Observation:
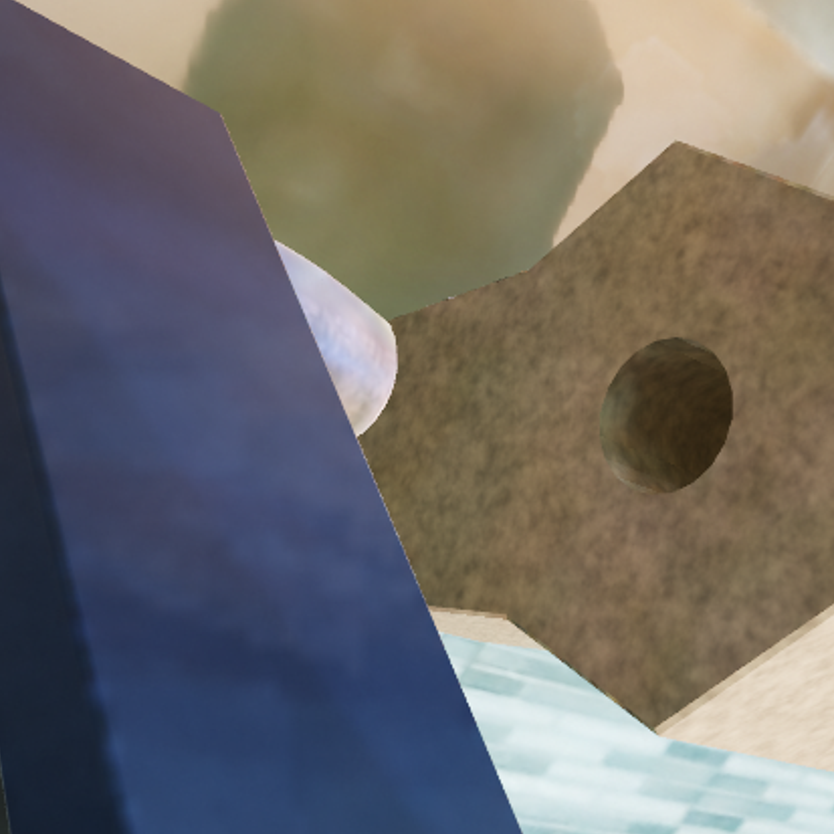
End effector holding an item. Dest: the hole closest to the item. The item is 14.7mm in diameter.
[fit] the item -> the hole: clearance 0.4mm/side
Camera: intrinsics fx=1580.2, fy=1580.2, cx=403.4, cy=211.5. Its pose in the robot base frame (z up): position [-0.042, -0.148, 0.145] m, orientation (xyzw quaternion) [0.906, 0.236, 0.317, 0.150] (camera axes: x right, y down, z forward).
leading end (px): [355, 385]
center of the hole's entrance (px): [664, 414]
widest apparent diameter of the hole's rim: 160 px
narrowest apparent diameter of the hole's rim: 127 px
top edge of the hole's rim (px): [692, 339]
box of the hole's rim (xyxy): [599, 337, 732, 494]
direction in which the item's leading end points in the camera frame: [0.70, 0.43, 0.57]
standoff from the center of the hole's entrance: 33.9 mm
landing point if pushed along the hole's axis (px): [599, 475]

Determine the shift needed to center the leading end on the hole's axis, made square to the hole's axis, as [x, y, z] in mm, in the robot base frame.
[0.0, 8.8, 2.5]

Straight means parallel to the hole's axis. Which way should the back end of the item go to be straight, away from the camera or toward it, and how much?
Toward the camera, 5 degrees.

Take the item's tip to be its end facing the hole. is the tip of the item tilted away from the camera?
no

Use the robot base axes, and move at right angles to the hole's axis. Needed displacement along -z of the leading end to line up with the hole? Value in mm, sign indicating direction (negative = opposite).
-2.5

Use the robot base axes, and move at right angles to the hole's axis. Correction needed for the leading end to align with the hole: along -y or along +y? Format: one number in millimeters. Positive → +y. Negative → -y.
8.8

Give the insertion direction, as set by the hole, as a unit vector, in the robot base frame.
[1.00, 0.00, 0.00]

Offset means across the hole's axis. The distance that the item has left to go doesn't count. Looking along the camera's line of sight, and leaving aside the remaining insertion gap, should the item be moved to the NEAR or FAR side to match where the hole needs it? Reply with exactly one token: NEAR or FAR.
NEAR

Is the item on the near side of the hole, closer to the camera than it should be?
No
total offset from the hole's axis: 9.2 mm
